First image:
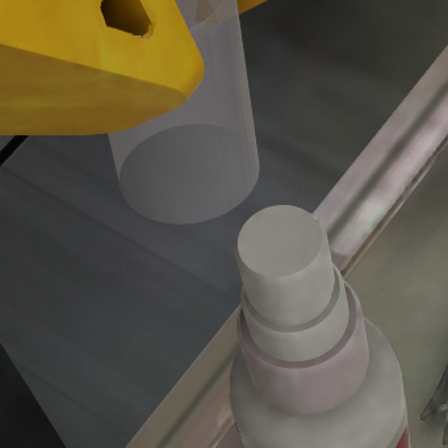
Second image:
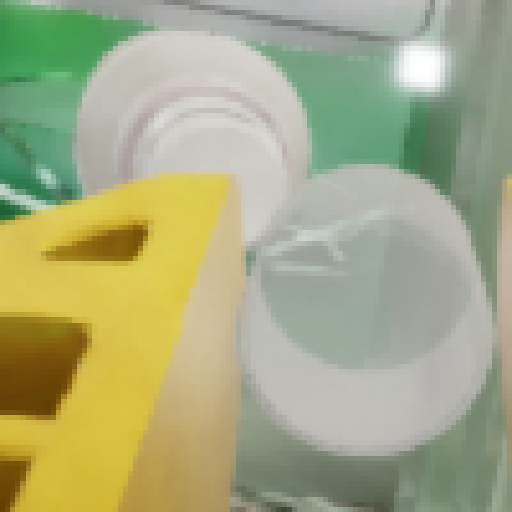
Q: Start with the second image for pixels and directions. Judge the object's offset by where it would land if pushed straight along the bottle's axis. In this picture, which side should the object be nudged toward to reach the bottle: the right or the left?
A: It should be nudged toward the left.

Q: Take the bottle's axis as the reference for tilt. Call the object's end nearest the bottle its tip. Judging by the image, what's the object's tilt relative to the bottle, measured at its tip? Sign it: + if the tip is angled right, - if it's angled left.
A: 9°

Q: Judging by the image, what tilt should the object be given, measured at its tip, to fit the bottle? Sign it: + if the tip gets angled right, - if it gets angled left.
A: -9°

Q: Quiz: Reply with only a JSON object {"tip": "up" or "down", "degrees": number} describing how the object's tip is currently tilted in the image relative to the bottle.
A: {"tip": "up", "degrees": 2}

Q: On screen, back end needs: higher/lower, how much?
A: Higher, 2°

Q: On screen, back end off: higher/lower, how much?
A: Lower, 2°

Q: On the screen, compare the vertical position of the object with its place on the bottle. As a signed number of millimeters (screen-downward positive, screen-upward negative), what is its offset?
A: +3.7 mm

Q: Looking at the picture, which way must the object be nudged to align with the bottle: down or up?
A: Up

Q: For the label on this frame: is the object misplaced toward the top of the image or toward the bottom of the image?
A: Bottom
